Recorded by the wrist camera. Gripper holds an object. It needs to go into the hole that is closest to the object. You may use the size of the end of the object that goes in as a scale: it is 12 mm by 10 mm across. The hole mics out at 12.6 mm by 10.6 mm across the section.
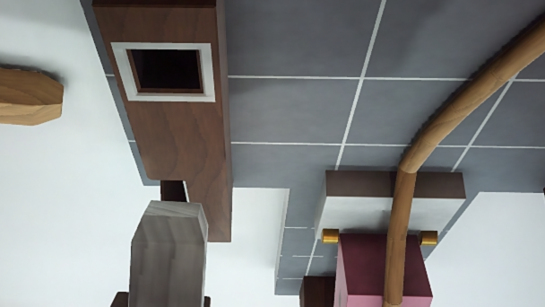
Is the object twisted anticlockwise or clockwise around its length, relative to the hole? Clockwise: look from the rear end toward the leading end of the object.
clockwise

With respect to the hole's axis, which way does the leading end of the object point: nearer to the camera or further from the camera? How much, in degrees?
34° nearer

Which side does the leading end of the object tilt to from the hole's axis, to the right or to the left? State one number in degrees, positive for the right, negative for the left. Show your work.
Leading end at (173, 208)
10 mm back along its center line: (169, 277)
If it were straight, that would be at (168, 278)
The difference has a component of 2.2 px to the right
At about 7.19 px/mm, that's 2.2 / 7.19 = 0.3 mm
Its rear end leans asin(0.3 / 10) = 2° that way, so its leading end points to the left
Final answer: -2

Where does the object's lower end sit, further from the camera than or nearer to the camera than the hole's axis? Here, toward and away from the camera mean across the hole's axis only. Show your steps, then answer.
Leading end at (173, 208), hole at (166, 74)
Gap along the axis ≈ 25.4 mm
Pushed straight in, it lands at (184, 59)
Its miss has a component of 15.8 px nearer to the camera
Scale that way ≈ 3.32 px/mm
Offset = 15.8 / 3.32 = 4.8 mm
Final answer: nearer

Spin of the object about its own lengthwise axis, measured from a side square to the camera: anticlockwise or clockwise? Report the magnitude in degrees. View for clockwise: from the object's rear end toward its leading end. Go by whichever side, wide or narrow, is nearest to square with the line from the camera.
4° anticlockwise

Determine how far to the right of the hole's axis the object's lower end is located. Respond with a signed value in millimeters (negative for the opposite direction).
2.7

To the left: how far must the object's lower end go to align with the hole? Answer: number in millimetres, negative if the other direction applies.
2.7

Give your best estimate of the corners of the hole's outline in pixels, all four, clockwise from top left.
(126, 50), (197, 51), (202, 95), (138, 94)

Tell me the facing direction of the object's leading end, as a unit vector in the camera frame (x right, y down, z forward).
[0.06, -1.00, -0.08]

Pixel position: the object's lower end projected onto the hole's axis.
(153, 218)
